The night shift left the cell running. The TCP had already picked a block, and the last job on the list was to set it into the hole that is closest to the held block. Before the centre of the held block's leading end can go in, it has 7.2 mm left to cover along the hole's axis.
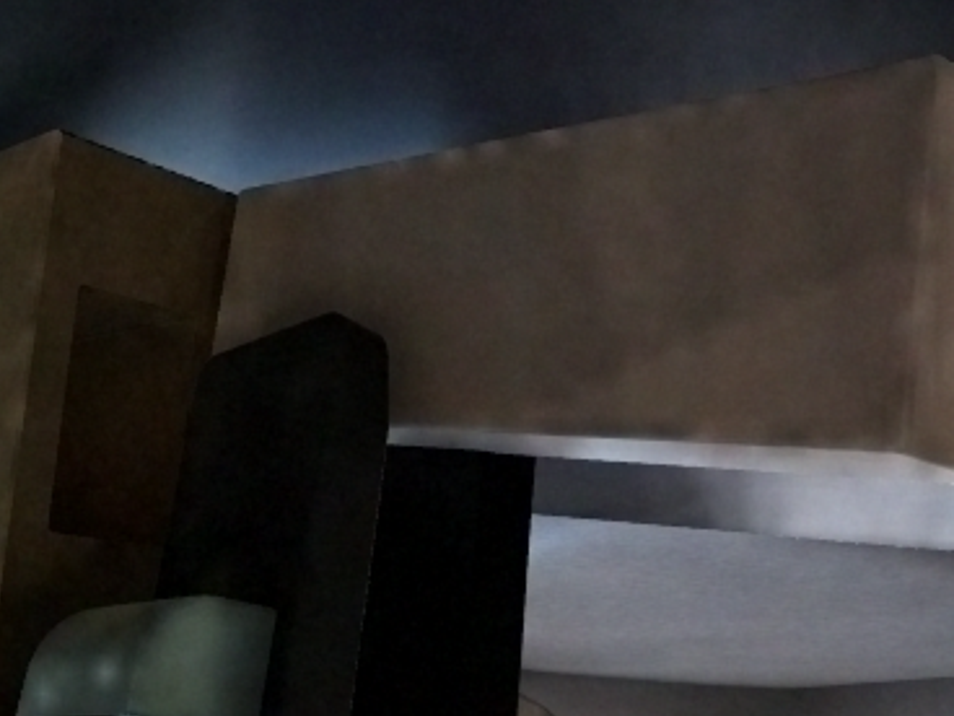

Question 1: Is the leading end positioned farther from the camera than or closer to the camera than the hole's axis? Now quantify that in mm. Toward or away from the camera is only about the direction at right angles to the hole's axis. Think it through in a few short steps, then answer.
Leading end at (274, 317), hole at (126, 418)
Gap along the axis ≈ 7.2 mm
Pushed straight in, it lands at (231, 324)
Its miss has a component of 116.6 px farther from the camera
Scale that way ≈ 7.36 px/mm
Offset = 116.6 / 7.36 = 15.8 mm
So: Farther, 15.8 mm
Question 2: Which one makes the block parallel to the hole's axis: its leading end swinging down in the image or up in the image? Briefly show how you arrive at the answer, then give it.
Leading end at (274, 317)
50 mm back along its center line: (654, 295)
If it were straight, that would be at (687, 247)
The difference has a component of 43.9 px down in the image
At about 12.71 px/mm, that's 43.9 / 12.71 = 3.5 mm
Its back end leans asin(3.5 / 50) = 4° that way, so its leading end points up in the image
So: Down
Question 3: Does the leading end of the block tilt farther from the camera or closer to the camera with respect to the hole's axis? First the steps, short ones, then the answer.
Leading end at (274, 317)
50 mm back along its center line: (654, 295)
If it were straight, that would be at (687, 247)
The difference has a component of 35.0 px closer to the camera
At about 6.83 px/mm, that's 35.0 / 6.83 = 5.1 mm
Its back end leans asin(5.1 / 50) = 6° that way, so its leading end points farther from the camera
So: Farther
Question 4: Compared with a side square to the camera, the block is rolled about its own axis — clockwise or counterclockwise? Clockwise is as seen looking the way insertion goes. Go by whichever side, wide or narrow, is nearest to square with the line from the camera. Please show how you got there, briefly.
Across its leading end, its midline runs from (255, 429) to (292, 207)
Square to the camera, that would run from (280, 431) to (267, 202)
So it's rolled about 15° clockwise
So: Clockwise
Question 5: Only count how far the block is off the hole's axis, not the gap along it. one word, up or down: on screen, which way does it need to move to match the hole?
down
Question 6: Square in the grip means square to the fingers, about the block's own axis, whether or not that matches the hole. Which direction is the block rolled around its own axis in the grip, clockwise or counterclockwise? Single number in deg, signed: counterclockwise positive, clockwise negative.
10
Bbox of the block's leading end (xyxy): [198, 188, 343, 441]
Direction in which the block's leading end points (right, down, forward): [-0.60, 0.01, 0.80]
